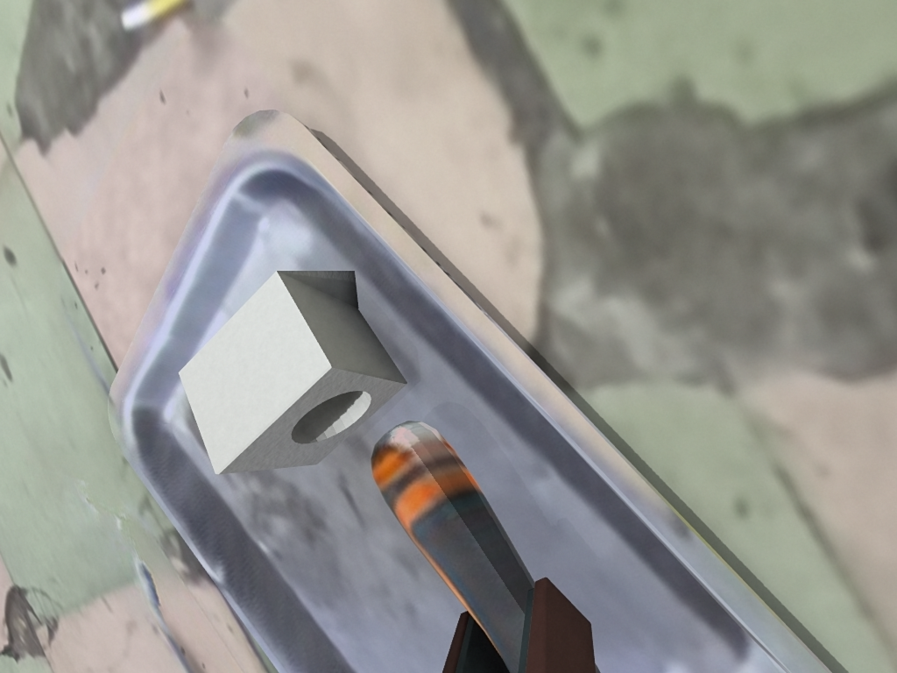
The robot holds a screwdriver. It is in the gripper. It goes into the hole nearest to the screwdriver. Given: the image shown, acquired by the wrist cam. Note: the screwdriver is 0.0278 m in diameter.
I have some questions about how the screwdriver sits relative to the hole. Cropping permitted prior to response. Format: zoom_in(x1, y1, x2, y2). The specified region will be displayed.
zoom_in(210, 233, 650, 673)
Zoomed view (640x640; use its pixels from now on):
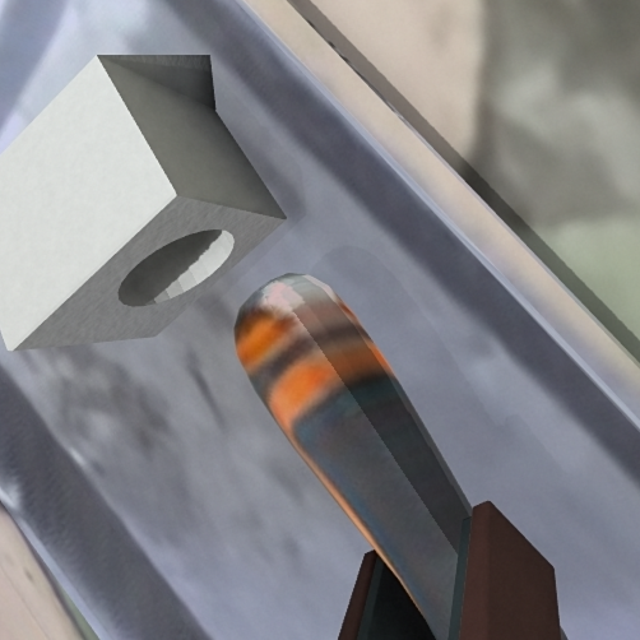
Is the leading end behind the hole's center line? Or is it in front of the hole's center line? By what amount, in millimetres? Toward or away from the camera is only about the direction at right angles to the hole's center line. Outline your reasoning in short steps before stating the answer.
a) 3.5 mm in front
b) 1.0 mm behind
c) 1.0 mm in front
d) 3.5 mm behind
Leading end at (261,287), hole at (178,268)
Gap along the axis ≈ 16.4 mm
Pushed straight in, it lands at (228,233)
Its miss has a component of 5.9 px toward the viewer
Scale that way ≈ 1.67 px/mm
Offset = 5.9 / 1.67 = 3.5 mm
Answer: a
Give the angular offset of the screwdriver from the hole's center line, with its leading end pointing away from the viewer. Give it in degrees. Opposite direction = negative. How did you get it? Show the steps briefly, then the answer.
If it were straight, the screwdriver would be seen about 71° from end-on
It's seen about 86° from end-on
Its back end leans 86 - 71 = 15° away from the viewer, so its leading end points toward the viewer
Answer: -15
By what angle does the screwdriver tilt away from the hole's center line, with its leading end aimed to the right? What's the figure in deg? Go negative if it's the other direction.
-4
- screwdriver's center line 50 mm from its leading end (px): (389,475)
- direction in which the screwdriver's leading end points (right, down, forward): [-0.59, -0.79, 0.18]
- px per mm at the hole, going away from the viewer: 1.7
